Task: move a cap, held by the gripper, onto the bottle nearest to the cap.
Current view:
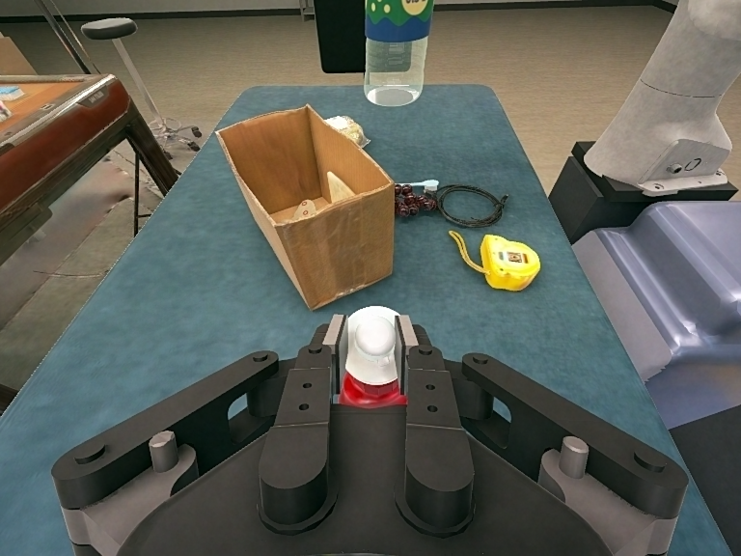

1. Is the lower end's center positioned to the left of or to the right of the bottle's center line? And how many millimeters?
Left, 0.3 mm

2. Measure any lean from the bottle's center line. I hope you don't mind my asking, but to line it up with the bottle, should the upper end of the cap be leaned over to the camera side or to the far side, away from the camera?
Far side

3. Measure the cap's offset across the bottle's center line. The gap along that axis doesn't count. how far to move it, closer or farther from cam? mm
farther, 4.0 mm

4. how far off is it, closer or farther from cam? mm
closer, 4.0 mm
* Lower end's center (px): (376, 347)
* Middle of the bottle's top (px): (376, 361)
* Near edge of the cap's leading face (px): (377, 385)
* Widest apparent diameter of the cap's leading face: 72 px
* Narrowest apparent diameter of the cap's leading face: 71 px
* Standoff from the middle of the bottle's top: 28.0 mm
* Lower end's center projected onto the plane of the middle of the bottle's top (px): (376, 366)
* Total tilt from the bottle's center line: 16.4°
